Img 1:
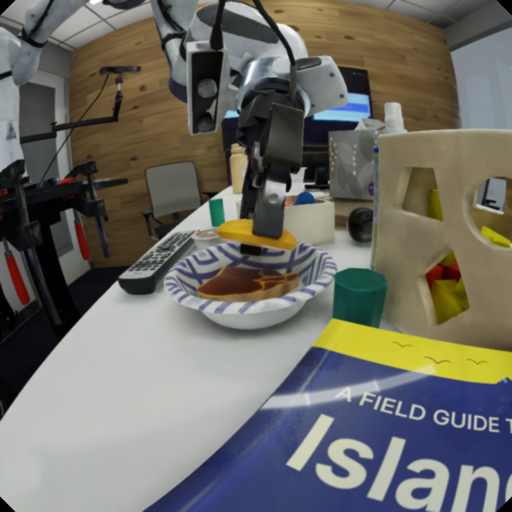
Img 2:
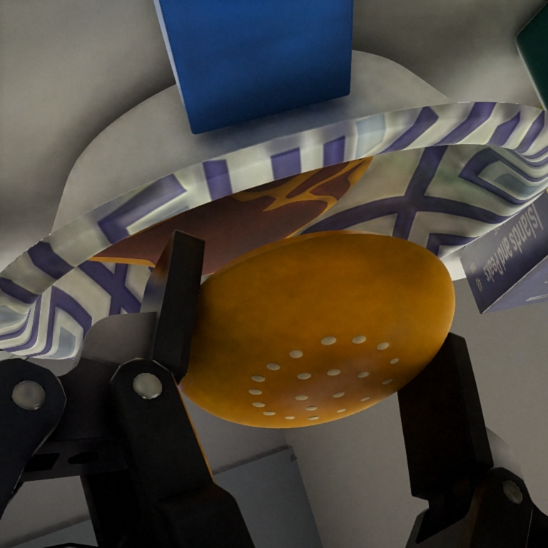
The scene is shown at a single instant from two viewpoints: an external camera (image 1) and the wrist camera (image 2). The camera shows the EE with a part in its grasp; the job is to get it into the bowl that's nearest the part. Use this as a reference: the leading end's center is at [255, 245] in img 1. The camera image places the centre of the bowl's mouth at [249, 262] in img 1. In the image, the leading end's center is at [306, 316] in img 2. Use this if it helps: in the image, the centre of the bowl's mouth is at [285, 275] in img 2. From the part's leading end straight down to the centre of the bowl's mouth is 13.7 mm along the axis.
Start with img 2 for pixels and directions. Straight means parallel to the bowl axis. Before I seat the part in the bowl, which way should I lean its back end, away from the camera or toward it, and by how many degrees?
Away from the camera, by 25 degrees.
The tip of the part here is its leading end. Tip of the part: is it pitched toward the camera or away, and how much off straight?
Away, 25°
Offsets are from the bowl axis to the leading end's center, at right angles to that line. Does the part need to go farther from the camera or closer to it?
Farther from the camera, by 7.7 mm.
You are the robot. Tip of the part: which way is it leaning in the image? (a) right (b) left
a
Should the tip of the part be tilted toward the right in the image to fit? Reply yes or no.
no
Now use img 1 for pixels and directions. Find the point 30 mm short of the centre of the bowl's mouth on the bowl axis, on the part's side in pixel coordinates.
[246, 229]
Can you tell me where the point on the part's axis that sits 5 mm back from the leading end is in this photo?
[256, 239]
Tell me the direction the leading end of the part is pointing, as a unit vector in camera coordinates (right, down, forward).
[-0.18, 0.98, 0.01]
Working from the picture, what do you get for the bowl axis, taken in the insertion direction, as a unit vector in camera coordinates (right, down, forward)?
[0.08, 0.93, 0.35]
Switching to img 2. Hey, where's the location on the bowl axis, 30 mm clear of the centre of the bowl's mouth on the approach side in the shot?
[320, 384]
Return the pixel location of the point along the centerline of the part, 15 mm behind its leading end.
[320, 368]
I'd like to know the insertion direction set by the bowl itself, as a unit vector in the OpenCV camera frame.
[-0.29, -0.93, 0.24]
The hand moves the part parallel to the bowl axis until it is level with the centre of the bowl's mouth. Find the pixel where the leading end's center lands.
[289, 266]
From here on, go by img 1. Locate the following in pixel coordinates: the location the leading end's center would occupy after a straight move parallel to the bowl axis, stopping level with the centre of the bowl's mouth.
[256, 260]
